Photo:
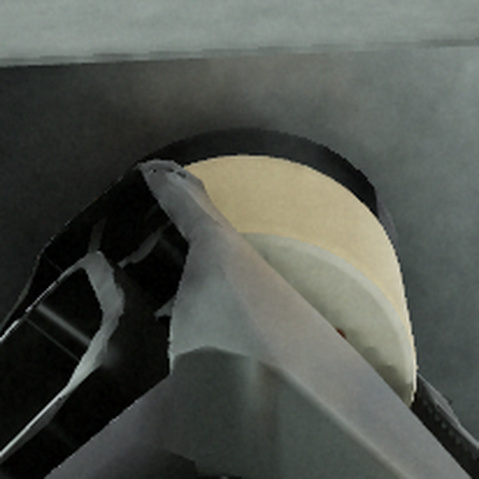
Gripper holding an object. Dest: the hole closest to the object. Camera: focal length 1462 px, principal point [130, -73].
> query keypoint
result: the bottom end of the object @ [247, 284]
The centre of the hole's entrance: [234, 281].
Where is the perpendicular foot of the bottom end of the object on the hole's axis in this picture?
[243, 315]
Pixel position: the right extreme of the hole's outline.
[396, 233]
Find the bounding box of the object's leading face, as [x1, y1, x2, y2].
[97, 150, 398, 410]
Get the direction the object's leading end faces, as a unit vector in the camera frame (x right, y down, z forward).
[0.07, -0.33, 0.94]
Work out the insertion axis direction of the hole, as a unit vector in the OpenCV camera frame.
[-0.09, -0.32, 0.94]
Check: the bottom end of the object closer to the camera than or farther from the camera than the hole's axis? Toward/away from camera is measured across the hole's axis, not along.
Closer
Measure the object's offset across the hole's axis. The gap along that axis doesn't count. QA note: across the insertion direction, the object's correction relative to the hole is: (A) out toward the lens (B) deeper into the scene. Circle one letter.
B
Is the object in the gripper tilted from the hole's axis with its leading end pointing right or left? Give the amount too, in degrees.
9° right
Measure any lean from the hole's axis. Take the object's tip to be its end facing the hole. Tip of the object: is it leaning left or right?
Right.
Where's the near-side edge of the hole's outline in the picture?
[190, 136]
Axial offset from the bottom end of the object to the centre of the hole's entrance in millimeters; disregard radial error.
5.1 mm
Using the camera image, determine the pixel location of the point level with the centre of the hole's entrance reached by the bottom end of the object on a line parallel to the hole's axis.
[237, 251]
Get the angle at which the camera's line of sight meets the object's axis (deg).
33
